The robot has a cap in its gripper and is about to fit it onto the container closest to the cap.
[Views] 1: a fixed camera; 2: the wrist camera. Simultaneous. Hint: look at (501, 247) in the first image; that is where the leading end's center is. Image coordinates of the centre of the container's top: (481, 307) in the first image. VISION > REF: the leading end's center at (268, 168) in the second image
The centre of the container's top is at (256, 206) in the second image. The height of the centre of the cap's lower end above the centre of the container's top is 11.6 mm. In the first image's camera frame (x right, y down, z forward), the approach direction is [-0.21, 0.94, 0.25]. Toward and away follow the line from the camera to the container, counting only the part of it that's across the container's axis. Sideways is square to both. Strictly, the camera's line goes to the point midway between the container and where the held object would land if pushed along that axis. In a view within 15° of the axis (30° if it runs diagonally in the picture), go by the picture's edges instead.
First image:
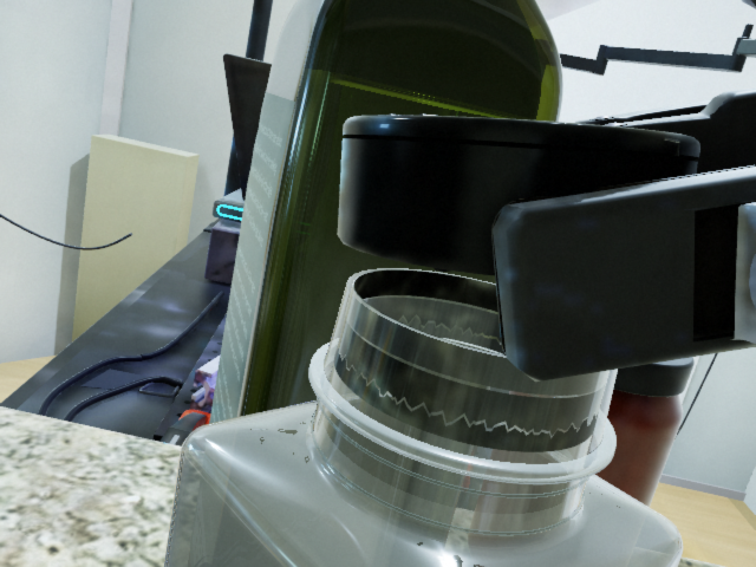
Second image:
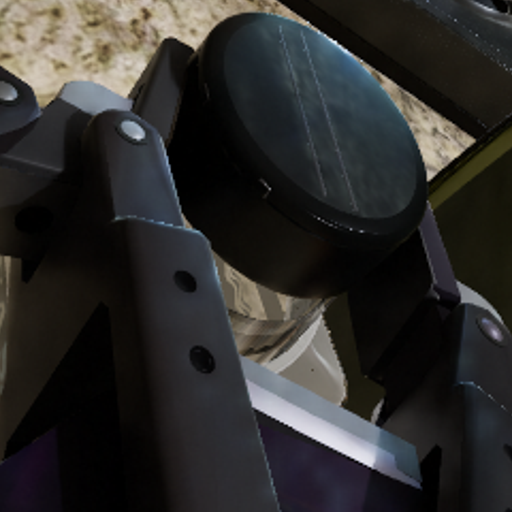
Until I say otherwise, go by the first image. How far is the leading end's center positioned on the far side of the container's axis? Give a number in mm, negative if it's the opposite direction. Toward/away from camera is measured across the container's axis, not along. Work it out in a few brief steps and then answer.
The first image: leading end at (501, 247), container at (481, 307)
The second image: leading end at (268, 168), container at (256, 206)
Let g be the gap along the axis, d the offset away from the first image's camera, and s the offset to the right in the first image
s ≈ 0.6 mm
In the first image it looks 10.4 mm out along the axis: 0.97 g + 0.25 d = 10.4
In the second image it looks -3.4 mm across the axis (right is positive): 1.0 d + 0.09 s = -3.4
Solving: g = 11.6 mm, d = -3.5 mm
=> -3.5

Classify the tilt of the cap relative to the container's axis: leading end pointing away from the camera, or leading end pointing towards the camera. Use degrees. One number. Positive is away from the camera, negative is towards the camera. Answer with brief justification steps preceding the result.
If it were straight, the cap would be seen about 81° from end-on
It's seen about 82° from end-on
Its tail end leans 82 - 81 = 1° away from the camera, so its leading end points towards the camera
=> -1

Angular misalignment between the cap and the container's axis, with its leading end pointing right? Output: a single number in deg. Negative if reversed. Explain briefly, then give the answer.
Leading end at (501, 247)
10 mm back along its center line: (507, 187)
If it were straight, that would be at (517, 189)
The difference has a component of 9.6 px left
At about 6.2 px/mm, that's 9.6 / 6.2 = 1.5 mm
Its tail end leans asin(1.5 / 10) = 9° that way, so its leading end points right
=> 9
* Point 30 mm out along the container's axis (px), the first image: (527, 137)
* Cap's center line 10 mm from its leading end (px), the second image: (296, 138)
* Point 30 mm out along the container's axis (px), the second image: (327, 128)
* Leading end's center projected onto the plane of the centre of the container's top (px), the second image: (243, 196)
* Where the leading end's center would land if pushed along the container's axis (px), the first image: (483, 312)
